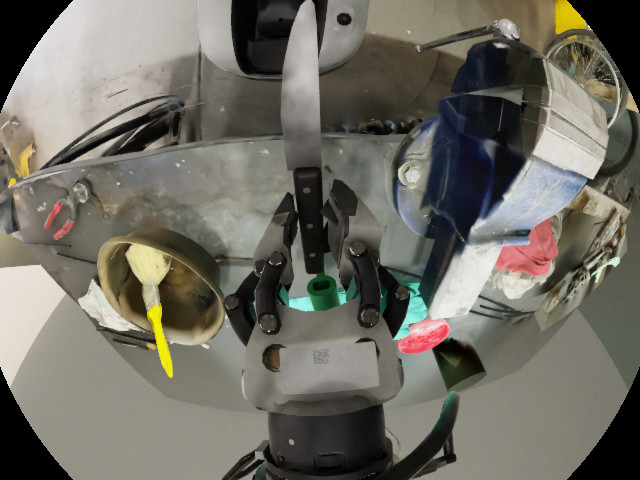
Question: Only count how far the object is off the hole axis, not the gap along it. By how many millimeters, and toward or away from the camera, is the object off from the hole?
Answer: 8.4 mm toward the camera.

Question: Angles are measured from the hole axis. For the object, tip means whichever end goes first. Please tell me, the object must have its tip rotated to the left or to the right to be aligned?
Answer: To the right.

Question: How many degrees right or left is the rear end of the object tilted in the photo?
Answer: 6° right.

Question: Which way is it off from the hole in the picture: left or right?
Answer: Left

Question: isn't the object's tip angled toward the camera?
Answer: no

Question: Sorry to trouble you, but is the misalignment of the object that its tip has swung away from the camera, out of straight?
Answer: Yes
